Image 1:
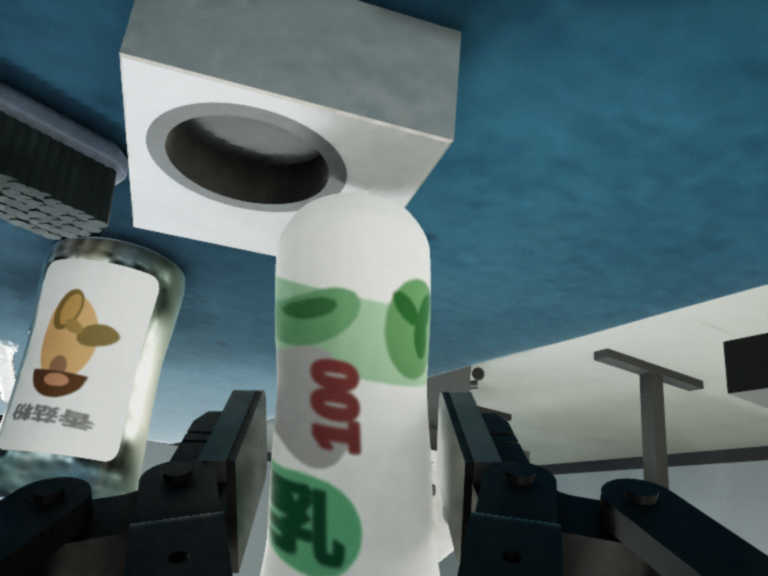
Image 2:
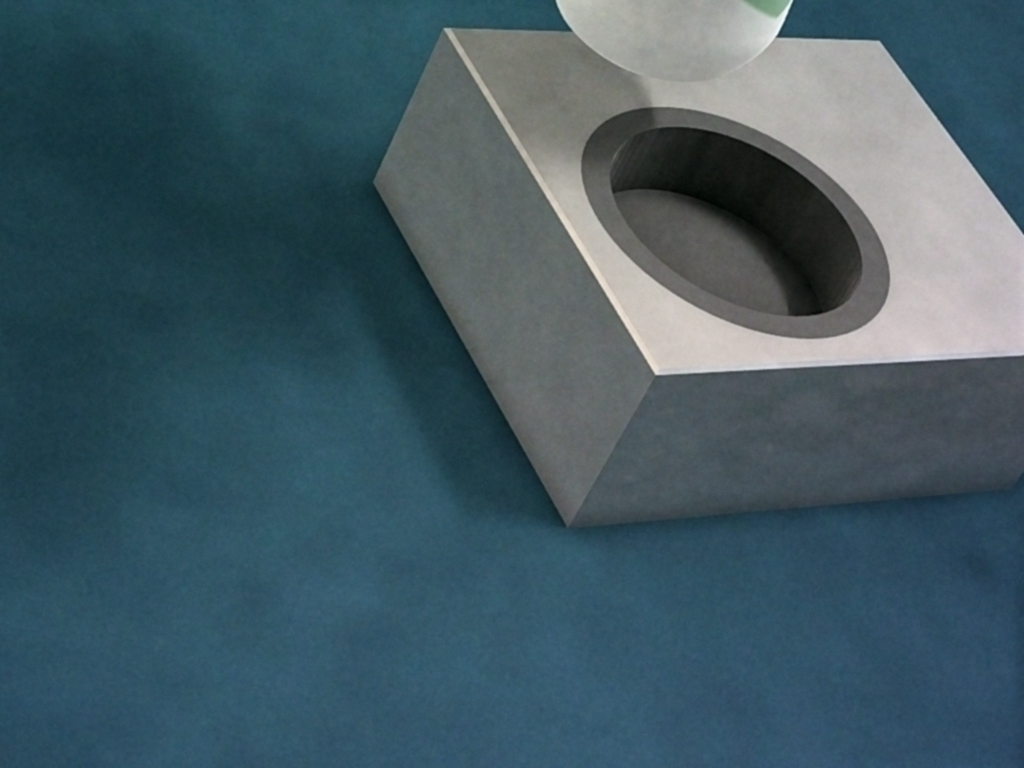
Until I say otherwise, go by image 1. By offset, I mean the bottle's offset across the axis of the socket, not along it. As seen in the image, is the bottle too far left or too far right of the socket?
Too far right
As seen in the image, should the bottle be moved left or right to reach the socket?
Left
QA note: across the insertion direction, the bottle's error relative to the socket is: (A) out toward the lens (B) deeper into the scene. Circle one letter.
A
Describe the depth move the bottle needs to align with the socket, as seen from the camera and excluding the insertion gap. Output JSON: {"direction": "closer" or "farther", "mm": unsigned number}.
{"direction": "farther", "mm": 5.7}
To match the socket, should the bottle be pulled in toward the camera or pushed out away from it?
Pushed out
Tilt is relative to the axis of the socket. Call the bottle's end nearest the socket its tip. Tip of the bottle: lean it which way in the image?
Right
